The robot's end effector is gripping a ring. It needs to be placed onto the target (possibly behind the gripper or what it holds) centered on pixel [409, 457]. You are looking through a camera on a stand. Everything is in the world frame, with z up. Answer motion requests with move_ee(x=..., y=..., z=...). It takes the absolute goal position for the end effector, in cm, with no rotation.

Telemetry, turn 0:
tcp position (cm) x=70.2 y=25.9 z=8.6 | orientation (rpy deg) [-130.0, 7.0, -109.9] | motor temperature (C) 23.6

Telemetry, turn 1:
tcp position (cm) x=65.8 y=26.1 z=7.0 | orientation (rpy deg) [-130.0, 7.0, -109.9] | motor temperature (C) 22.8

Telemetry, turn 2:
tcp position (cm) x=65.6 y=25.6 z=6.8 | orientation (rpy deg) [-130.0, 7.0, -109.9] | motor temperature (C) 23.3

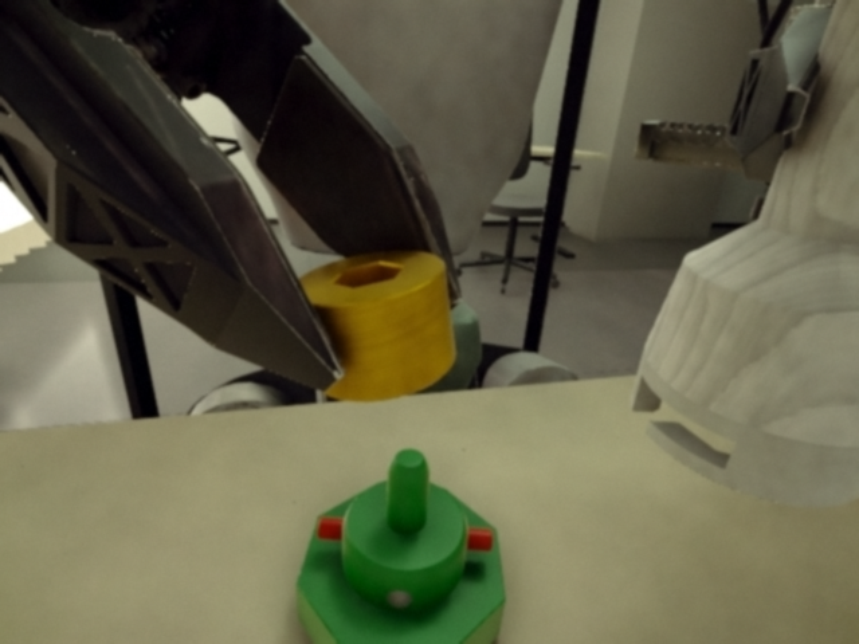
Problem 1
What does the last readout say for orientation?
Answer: [-130.0, 7.0, -109.9]
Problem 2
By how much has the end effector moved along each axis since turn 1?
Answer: x=-0.2 y=-0.5 z=-0.2
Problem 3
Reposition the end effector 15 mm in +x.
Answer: move_ee(x=67.1, y=25.6, z=6.8)
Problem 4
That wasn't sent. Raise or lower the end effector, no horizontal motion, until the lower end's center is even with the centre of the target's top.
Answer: move_ee(x=65.6, y=25.6, z=4.5)
